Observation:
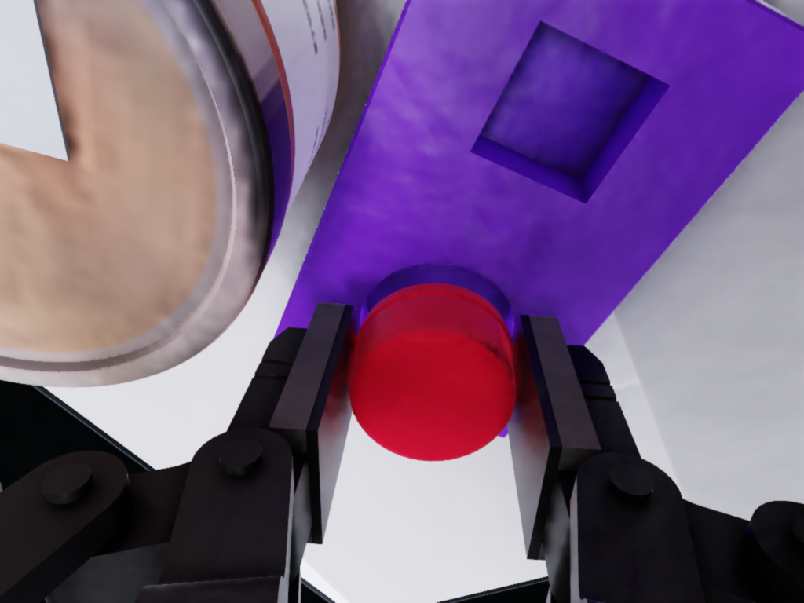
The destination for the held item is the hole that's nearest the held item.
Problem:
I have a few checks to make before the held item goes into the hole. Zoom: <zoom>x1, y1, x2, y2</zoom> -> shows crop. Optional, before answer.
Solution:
<zoom>240, 140, 520, 420</zoom>
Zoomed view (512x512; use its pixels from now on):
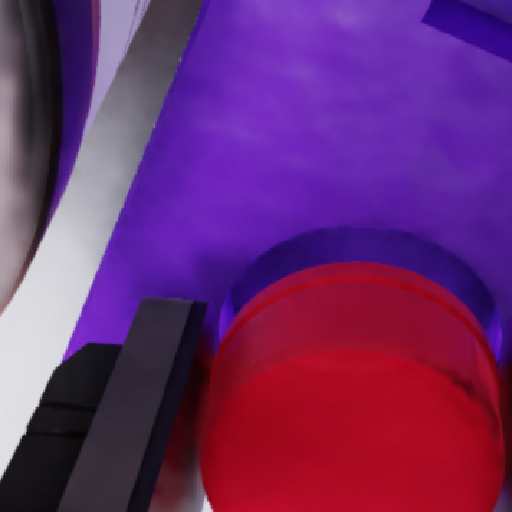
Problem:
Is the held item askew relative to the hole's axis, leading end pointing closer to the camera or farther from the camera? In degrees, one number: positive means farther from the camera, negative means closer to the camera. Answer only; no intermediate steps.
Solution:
8
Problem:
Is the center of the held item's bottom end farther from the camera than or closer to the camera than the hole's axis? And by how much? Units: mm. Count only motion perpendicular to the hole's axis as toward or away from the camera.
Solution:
closer, 4 mm
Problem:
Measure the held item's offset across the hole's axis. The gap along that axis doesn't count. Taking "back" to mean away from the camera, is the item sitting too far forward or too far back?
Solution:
too far forward
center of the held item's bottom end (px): (353, 388)
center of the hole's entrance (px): (358, 343)
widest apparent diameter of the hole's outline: 282 px
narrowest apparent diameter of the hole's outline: 218 px
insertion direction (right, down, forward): [0.09, -0.61, 0.78]
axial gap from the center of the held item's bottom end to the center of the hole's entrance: 12 mm
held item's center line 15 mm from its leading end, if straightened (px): (345, 496)
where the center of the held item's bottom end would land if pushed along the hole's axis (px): (359, 318)
